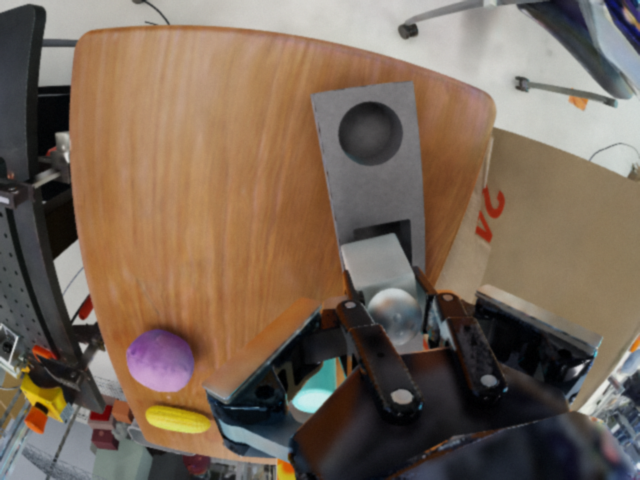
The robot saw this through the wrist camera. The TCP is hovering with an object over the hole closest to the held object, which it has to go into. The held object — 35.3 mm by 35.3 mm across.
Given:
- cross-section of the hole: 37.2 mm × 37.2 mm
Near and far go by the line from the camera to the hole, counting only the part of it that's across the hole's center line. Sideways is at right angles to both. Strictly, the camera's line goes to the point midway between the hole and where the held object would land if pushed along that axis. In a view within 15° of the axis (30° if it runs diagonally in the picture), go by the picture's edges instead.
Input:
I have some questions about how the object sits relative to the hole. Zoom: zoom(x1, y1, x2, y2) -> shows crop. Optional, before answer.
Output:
zoom(210, 140, 470, 400)
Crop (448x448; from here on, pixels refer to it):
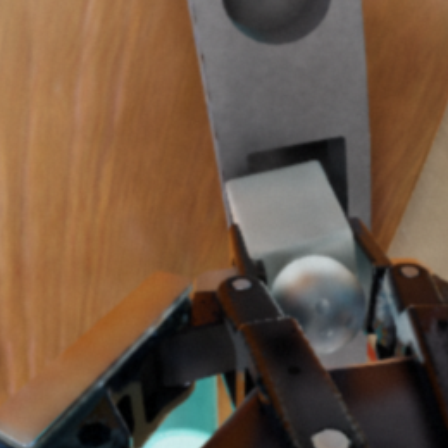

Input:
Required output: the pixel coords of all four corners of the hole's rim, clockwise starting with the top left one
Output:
[246, 153], [345, 135], [348, 219], [258, 238]

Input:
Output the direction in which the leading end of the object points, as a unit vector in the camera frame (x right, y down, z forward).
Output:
[0.01, -0.29, 0.96]

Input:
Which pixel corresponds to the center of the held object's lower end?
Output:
[280, 213]

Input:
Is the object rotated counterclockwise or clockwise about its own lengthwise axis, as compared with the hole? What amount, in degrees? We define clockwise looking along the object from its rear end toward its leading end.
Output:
counterclockwise, 3°

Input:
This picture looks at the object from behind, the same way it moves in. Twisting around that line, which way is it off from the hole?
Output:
Counterclockwise.

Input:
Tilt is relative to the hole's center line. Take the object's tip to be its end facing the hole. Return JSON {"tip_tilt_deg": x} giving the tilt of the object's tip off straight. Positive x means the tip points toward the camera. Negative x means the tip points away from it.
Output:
{"tip_tilt_deg": -10}

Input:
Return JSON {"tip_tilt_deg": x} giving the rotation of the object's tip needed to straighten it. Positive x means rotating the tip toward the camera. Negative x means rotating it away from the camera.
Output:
{"tip_tilt_deg": 10}

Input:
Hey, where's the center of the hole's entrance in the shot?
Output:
[300, 188]

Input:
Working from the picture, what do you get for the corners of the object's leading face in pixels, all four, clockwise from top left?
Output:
[224, 180], [317, 158], [332, 243], [244, 264]

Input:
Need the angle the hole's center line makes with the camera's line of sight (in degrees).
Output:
32°

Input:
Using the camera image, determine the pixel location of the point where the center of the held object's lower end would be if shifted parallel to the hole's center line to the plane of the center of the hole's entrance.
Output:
[277, 206]

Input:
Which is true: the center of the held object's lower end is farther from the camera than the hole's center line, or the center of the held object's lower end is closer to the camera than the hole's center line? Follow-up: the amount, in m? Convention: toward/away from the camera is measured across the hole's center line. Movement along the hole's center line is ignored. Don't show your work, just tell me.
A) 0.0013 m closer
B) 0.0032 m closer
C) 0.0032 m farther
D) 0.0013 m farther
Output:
C

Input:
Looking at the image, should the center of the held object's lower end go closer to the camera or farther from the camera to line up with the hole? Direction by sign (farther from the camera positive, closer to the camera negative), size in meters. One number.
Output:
-0.0032

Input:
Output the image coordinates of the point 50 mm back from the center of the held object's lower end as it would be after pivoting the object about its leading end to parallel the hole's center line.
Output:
[313, 300]
